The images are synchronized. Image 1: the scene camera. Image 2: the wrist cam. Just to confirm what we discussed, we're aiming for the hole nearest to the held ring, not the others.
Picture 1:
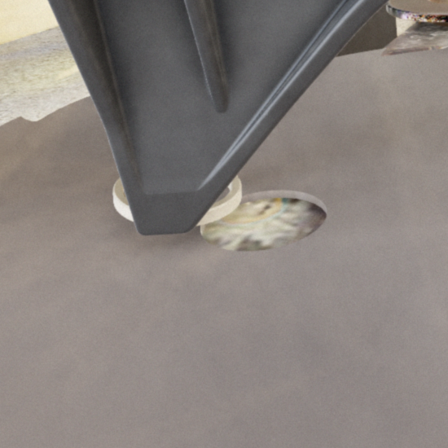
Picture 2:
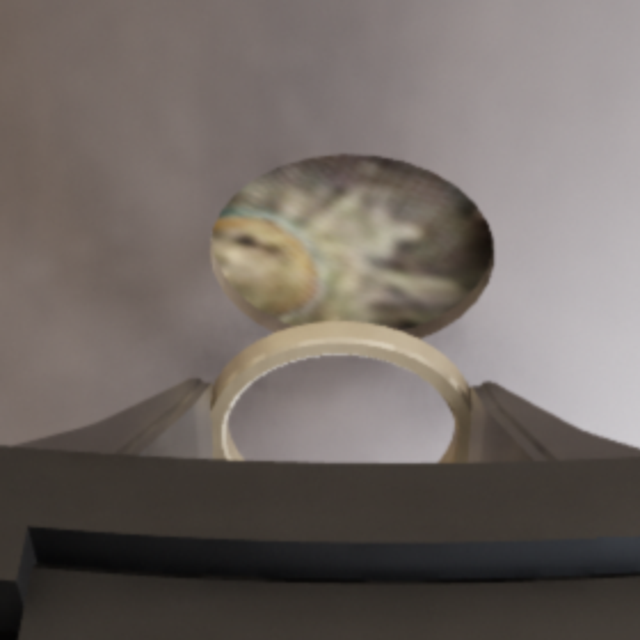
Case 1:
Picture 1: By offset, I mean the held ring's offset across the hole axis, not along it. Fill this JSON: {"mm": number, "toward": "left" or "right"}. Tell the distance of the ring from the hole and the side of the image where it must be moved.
{"mm": 19, "toward": "right"}
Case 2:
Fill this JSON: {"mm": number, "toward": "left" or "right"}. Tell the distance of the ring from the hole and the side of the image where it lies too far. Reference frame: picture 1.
{"mm": 19, "toward": "left"}
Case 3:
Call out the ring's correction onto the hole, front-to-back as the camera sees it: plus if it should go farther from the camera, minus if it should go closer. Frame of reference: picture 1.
-6 mm
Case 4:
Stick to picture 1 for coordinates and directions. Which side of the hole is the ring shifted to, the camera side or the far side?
The far side, 6 mm.
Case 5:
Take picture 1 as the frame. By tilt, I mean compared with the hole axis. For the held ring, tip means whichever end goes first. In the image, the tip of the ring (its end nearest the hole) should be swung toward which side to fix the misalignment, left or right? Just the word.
right
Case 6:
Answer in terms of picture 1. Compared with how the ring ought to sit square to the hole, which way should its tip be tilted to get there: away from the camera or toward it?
Toward it
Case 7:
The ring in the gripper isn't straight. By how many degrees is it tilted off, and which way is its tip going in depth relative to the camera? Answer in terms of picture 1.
3°, tip away from the camera
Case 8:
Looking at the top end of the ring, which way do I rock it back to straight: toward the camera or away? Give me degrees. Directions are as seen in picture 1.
Away from the camera, 3°
